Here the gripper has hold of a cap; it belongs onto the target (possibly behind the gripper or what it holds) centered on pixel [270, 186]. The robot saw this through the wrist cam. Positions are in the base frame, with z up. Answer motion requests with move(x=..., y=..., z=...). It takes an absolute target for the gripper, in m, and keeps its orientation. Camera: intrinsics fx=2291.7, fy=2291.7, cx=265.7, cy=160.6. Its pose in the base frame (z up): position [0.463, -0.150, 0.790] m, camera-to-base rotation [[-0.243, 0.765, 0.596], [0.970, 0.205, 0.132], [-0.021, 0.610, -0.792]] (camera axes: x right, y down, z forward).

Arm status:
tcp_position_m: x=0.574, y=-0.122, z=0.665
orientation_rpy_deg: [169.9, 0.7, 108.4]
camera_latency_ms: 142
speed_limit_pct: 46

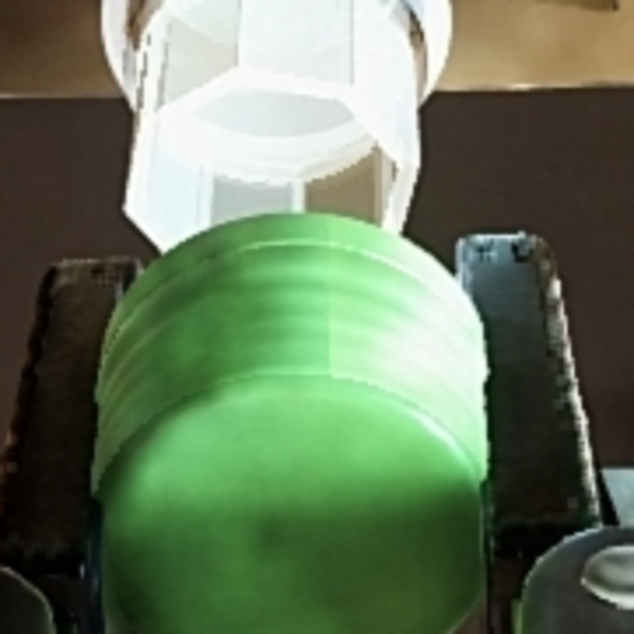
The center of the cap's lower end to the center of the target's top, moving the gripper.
move(x=0.568, y=-0.125, z=0.653)
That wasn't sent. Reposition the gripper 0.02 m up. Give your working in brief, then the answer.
Now at x=0.574, y=-0.122, z=0.665
Move by x=0.000, y=0.000, z=0.020
x: 0.574 + 0.000 = 0.574
y: -0.122 + 0.000 = -0.122
z: 0.665 + 0.020 = 0.685
Final answer: move(x=0.574, y=-0.122, z=0.685)
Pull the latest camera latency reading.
142 ms
